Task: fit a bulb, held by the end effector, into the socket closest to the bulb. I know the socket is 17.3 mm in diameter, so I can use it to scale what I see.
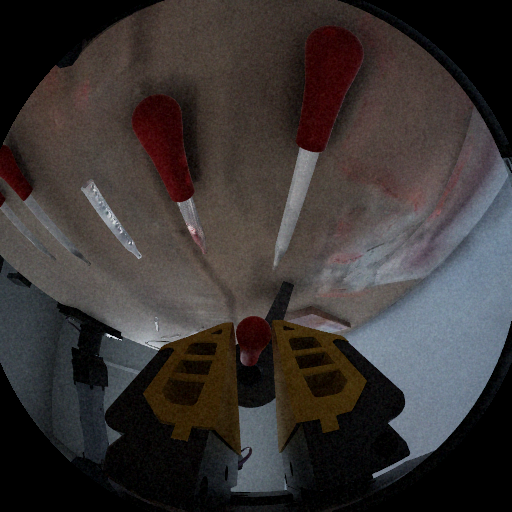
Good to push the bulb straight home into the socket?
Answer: Not yet. Tilt the bulb's back end 2° to the left and 16° toward the bottom of the picture, pivoting on its leading end. Shift the bulb 10 mm toward the bottom of the picture. Then push it straight in.

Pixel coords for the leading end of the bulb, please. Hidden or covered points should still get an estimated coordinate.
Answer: [248, 358]

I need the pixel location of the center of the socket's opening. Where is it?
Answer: [250, 375]

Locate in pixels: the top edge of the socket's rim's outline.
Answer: [250, 361]

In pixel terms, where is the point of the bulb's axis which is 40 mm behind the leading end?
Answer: [255, 325]

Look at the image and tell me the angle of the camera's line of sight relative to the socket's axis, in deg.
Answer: 2°

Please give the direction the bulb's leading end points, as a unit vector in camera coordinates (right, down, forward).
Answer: [-0.09, 0.77, 0.63]

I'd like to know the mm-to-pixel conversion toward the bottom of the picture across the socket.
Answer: 1.5

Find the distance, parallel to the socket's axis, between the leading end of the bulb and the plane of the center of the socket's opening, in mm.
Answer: Hard to tell when looking along the axis: about 4 to 17 mm. A look from the side would settle it.

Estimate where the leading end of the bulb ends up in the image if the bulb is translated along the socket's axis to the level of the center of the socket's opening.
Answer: [248, 359]
